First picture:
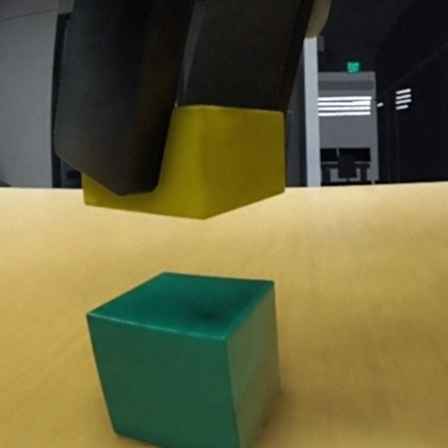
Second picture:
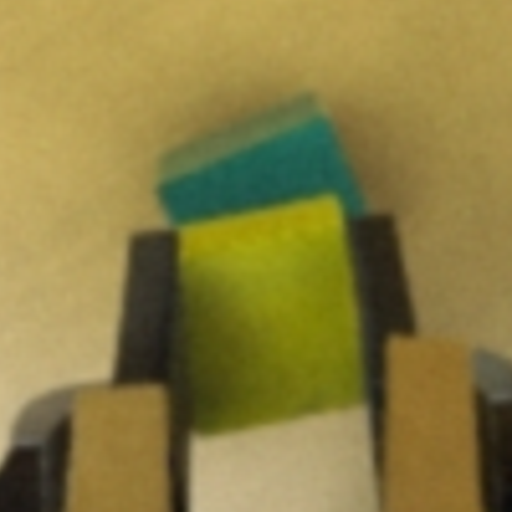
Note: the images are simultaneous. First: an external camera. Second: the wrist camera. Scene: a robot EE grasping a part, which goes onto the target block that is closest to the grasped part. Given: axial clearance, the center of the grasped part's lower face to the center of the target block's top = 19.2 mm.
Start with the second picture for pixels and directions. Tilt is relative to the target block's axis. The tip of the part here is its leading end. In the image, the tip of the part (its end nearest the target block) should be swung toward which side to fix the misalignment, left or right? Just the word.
left
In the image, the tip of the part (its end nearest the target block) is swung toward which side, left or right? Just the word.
right
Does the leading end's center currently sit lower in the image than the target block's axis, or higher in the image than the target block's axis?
Lower
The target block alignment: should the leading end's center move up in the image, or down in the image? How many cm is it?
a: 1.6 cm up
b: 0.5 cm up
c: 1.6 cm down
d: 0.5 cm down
b
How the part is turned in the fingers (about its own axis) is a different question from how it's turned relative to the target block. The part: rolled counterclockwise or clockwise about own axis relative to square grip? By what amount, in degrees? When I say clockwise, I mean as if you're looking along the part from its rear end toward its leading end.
Counterclockwise, 6°
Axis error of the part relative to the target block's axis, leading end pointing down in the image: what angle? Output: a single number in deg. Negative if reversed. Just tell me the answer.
-1
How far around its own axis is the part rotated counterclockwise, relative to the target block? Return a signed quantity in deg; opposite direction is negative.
-11
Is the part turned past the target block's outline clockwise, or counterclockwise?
clockwise
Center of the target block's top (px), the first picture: [186, 297]
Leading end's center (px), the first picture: [187, 200]
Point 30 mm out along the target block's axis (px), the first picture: [176, 138]
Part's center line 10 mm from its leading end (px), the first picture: [184, 142]
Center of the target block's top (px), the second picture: [274, 231]
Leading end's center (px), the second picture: [267, 297]
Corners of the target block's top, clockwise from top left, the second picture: [152, 188], [327, 114], [394, 274], [222, 346]
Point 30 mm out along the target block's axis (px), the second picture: [285, 285]
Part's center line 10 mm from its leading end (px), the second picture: [268, 320]
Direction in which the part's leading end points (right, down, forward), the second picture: [-0.01, -0.16, 0.99]
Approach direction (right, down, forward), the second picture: [-0.04, -0.13, 0.99]
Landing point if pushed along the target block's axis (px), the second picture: [261, 261]
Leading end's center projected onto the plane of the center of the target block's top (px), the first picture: [195, 306]
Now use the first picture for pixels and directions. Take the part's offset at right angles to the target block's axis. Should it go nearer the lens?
No
